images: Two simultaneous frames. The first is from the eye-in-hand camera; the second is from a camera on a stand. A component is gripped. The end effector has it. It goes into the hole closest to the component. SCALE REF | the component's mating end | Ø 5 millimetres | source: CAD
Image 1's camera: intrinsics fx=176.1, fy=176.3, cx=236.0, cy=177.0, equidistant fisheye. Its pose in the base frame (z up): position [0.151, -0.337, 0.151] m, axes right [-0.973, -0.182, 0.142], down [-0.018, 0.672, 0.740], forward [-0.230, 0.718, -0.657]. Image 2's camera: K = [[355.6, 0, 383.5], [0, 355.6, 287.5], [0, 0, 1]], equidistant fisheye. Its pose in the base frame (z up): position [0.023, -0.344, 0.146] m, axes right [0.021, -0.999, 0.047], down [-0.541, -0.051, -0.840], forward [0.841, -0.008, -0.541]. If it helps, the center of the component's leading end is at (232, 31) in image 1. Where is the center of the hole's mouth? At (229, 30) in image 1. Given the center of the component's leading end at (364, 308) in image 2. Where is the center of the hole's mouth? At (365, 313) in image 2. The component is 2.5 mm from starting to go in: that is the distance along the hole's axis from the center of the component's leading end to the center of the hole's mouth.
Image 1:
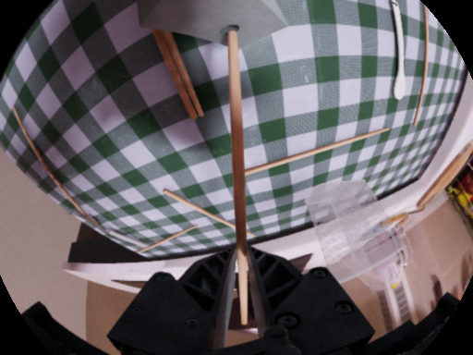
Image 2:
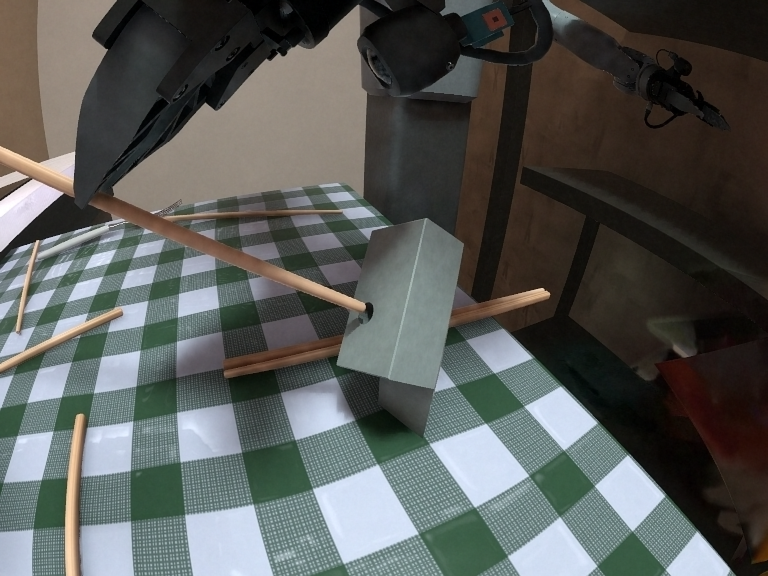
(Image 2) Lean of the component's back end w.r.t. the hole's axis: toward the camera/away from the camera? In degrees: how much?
away, 14.9°

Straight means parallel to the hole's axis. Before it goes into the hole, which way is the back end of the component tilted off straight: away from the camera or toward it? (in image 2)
The back end is tilted 14.9° away from the camera.

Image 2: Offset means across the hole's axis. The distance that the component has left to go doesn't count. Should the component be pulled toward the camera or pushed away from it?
pushed

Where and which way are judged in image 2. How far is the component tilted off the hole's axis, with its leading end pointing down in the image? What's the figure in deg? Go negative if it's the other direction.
0.1

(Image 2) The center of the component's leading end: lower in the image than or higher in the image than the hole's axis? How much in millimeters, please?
higher, 1 mm

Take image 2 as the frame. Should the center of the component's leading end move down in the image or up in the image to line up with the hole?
down
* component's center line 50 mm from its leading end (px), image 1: (237, 133)
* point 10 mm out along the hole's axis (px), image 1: (235, 46)
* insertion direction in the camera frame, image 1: [-0.28, -0.93, -0.24]
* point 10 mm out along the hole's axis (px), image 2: (346, 306)
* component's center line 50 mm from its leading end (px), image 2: (247, 262)
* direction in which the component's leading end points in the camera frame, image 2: [0.85, 0.36, 0.38]
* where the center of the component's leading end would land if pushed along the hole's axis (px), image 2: (368, 310)
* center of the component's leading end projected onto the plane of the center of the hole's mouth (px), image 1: (230, 27)
